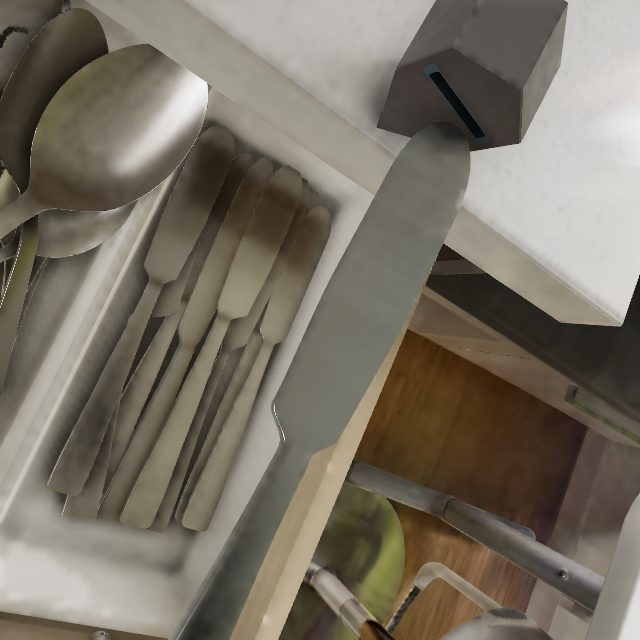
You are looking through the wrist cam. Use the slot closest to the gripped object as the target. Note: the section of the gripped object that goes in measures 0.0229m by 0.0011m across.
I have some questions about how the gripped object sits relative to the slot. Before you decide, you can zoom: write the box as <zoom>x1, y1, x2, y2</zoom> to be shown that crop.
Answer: <zoom>240, 0, 600, 360</zoom>
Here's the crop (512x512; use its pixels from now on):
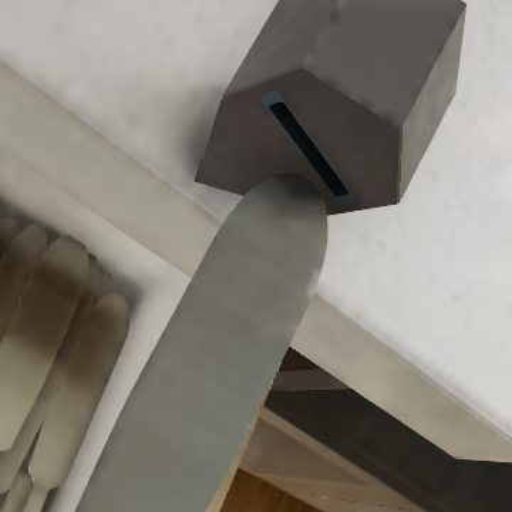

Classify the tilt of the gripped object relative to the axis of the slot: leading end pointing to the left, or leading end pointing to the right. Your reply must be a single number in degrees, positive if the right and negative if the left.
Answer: -1

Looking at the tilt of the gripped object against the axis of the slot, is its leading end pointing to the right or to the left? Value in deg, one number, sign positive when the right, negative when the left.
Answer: -1

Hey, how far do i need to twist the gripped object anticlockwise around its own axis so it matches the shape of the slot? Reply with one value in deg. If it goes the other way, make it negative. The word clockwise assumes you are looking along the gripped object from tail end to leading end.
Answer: -17

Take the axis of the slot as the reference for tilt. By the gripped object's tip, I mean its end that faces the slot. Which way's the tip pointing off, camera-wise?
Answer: Away from the camera.

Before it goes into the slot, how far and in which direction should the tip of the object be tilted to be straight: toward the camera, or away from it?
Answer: 3° toward the camera

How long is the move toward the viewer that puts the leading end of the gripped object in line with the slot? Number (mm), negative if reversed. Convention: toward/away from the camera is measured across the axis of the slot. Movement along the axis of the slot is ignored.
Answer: -0.2

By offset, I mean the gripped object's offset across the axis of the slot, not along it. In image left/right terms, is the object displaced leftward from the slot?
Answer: No

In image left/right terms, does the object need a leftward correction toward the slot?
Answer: Yes
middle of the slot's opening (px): (310, 151)
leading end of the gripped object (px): (309, 180)
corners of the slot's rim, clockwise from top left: (267, 105), (282, 100), (350, 194), (335, 197)
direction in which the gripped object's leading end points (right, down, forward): [0.46, -0.85, 0.25]
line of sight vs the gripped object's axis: 52°
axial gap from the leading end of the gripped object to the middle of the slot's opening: 6.1 mm
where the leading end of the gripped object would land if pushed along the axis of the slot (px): (322, 157)
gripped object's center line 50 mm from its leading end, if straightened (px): (194, 392)
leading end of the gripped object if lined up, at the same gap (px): (297, 175)
